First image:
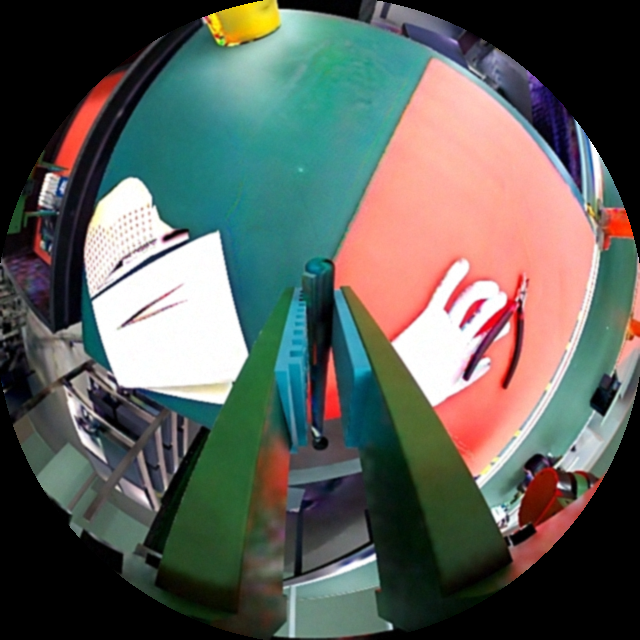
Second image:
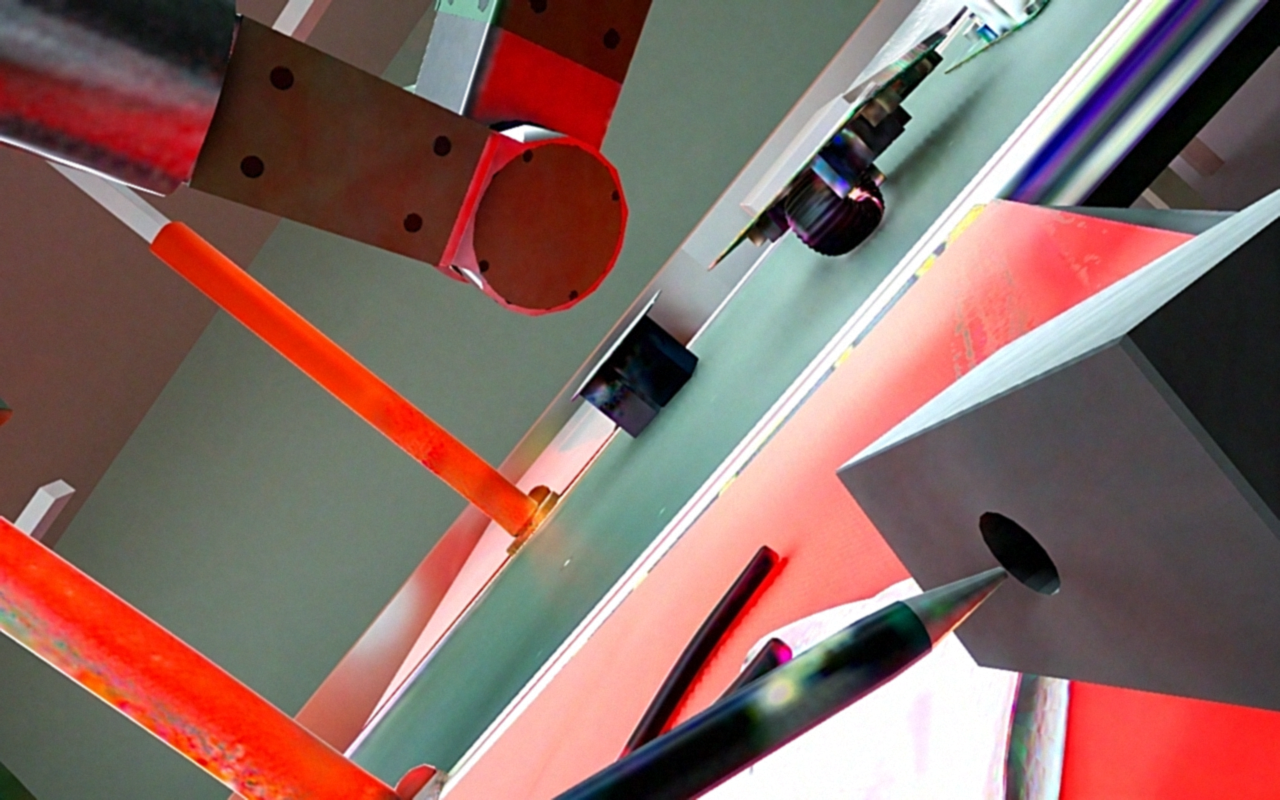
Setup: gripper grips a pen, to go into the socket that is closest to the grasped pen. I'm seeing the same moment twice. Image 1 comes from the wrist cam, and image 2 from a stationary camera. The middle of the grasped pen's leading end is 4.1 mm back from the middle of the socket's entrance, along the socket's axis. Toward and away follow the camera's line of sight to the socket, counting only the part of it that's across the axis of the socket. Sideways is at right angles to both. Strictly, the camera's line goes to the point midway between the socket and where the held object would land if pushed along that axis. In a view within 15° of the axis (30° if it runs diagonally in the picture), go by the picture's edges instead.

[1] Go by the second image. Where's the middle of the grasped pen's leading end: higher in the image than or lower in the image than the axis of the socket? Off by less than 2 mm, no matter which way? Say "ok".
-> ok
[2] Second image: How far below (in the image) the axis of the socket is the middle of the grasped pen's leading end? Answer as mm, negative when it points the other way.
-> 0.7
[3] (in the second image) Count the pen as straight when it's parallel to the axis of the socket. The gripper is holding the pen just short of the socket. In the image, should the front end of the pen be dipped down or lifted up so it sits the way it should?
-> up
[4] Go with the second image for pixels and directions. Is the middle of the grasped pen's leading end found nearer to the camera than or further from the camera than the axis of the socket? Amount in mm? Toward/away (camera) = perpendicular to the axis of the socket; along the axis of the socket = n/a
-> 1.8 mm nearer
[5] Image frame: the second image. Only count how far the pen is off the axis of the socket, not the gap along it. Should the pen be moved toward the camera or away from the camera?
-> away from the camera
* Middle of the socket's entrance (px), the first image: (320, 443)
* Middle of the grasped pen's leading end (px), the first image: (317, 441)
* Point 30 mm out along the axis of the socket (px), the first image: (319, 424)
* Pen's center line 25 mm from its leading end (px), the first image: (317, 429)
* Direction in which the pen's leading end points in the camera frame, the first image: [-0.01, 0.76, 0.65]
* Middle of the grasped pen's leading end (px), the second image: (1003, 572)
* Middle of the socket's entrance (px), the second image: (1018, 553)
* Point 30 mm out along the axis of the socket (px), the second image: (841, 696)
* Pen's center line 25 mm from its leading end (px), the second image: (838, 670)
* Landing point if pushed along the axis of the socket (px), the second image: (1026, 553)
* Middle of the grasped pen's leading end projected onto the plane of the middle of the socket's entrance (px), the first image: (317, 443)
